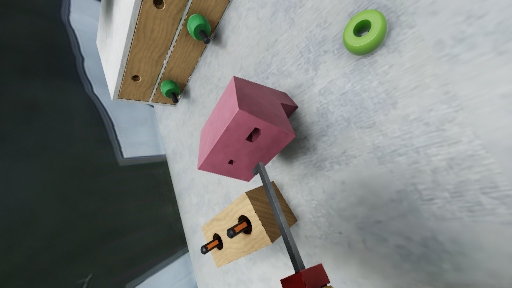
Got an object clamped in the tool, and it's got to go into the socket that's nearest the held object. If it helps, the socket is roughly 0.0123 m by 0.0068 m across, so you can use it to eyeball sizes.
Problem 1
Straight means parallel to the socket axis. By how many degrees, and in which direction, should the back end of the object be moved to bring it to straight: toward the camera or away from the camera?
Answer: 5°, toward the camera

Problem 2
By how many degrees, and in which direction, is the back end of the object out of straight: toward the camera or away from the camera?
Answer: 5°, away from the camera

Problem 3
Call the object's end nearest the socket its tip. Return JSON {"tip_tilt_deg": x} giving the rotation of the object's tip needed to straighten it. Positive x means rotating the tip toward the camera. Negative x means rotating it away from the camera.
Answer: {"tip_tilt_deg": -5}

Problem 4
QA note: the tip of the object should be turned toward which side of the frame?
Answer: Right

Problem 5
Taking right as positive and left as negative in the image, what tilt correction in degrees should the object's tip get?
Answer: 7°

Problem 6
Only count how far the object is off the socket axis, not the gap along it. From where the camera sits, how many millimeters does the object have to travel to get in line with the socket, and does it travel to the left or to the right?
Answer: 2 mm, to the right

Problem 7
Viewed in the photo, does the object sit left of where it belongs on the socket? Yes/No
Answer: Yes

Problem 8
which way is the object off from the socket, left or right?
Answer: left
